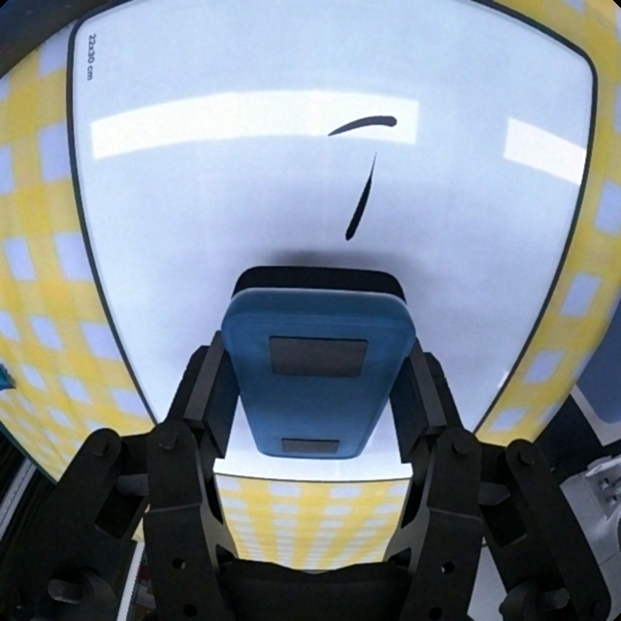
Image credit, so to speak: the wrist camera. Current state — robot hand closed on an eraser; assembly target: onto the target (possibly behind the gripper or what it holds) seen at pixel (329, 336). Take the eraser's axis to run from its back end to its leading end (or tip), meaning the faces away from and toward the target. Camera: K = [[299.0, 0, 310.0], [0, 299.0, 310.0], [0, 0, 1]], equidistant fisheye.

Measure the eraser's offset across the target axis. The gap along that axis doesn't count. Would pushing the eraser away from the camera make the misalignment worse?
Yes
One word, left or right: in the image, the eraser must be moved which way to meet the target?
right
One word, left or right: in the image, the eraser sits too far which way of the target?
left
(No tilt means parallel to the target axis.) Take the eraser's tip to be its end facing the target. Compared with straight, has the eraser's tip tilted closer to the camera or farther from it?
Closer to the camera.
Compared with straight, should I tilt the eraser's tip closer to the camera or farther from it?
Farther from the camera.
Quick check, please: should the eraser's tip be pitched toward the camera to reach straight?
No
